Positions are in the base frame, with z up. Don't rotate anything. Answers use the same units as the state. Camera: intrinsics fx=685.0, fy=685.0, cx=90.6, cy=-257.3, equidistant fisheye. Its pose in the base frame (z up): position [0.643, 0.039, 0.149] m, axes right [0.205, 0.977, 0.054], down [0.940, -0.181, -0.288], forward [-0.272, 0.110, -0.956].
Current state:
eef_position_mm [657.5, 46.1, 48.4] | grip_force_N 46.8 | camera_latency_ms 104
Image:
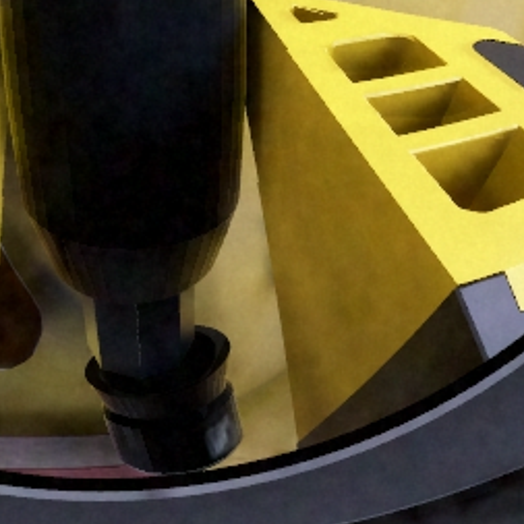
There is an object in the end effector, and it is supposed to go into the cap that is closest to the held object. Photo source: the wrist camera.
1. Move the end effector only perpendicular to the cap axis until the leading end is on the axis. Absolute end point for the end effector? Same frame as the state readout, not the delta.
[657.5, 48.3, 50.3]
